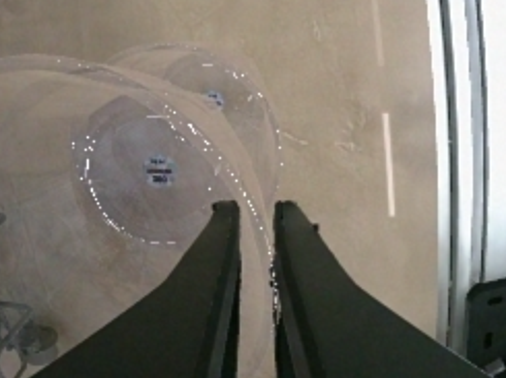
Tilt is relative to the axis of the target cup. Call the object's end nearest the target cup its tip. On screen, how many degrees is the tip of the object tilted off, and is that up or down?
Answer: 6.9°, down
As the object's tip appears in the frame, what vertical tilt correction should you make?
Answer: Tip tilted up
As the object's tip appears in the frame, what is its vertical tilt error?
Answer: Tip tilted down
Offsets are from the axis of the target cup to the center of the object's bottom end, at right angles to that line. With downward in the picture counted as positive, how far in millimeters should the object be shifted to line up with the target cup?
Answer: -3 mm
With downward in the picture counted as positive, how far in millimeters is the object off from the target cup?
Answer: +3 mm
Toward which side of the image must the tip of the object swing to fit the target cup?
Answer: Right
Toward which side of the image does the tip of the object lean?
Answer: Left
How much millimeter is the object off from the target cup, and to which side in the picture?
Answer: 2 mm to the left
